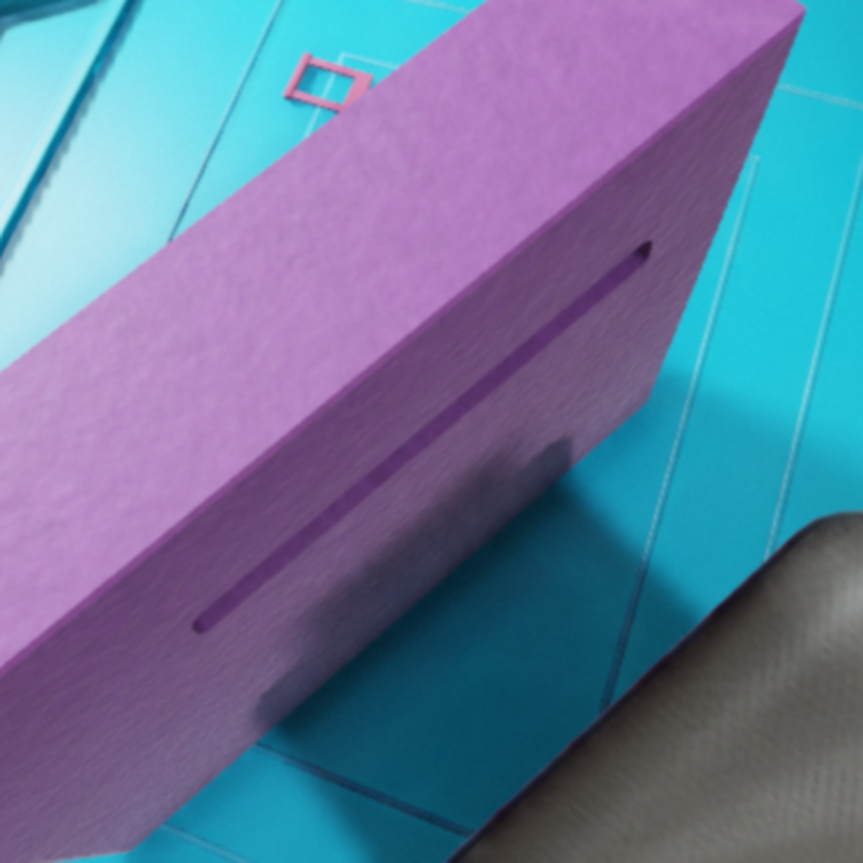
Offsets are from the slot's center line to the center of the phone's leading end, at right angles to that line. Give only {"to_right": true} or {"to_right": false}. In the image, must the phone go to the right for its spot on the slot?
{"to_right": true}

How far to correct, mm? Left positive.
-5 mm

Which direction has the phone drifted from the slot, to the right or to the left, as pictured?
It has drifted to the left.

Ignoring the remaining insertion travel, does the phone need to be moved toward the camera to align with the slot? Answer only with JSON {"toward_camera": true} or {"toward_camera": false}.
{"toward_camera": false}
